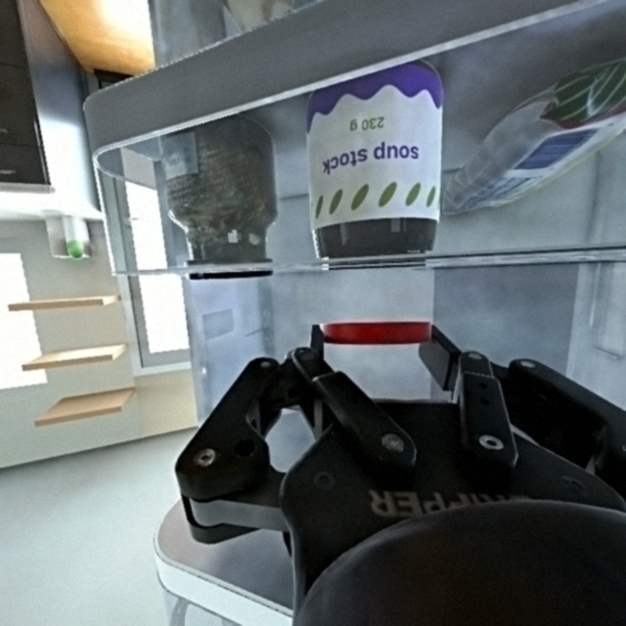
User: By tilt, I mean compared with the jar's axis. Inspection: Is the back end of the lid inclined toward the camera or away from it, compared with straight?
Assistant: The back end is inclined 13° toward the camera.
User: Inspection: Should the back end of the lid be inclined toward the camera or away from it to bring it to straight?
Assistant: The back end should be inclined 13° away from the camera.
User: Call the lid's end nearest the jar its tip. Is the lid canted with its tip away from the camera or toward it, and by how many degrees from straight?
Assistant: Tip away from the camera, 13°
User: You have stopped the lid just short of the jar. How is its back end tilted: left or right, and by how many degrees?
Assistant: Right, 2°
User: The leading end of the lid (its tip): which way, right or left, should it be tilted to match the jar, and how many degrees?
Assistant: Right, 2°
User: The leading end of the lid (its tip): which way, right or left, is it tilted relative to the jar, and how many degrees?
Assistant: Left, 2°
